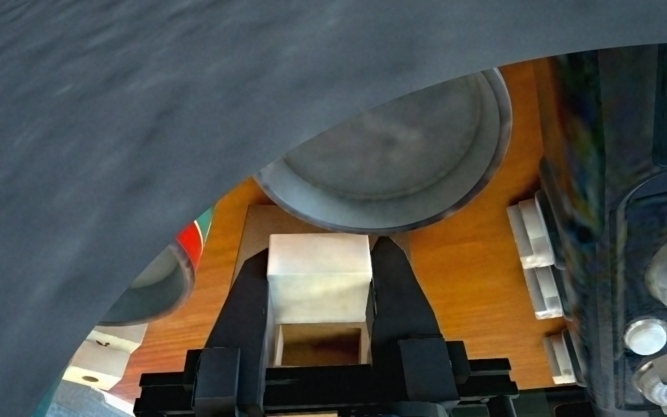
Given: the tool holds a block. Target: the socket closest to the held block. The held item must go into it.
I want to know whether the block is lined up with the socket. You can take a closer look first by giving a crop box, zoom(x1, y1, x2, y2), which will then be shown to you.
zoom(210, 227, 400, 417)
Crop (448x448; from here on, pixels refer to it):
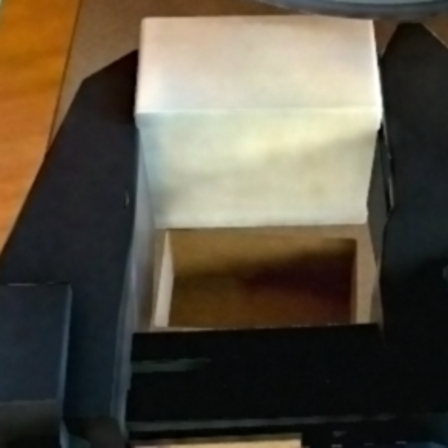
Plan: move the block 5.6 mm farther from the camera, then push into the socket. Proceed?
Not yet. That move goes the wrong way. Turn the block 5° clockwise, as seen from its tail end. Shift the block 5.6 mm closer to the camera. Then slide it straight in.
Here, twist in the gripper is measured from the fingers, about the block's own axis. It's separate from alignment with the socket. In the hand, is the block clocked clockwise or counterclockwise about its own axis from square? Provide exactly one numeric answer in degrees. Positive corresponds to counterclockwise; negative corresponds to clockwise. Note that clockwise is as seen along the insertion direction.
-1
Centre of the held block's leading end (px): (259, 179)
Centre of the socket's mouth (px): (258, 281)
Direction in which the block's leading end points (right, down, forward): [-0.02, 0.67, 0.74]
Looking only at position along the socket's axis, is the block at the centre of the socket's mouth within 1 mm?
No
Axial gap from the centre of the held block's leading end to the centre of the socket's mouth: 22.5 mm
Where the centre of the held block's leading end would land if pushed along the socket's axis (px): (259, 248)
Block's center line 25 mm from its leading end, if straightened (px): (258, 83)
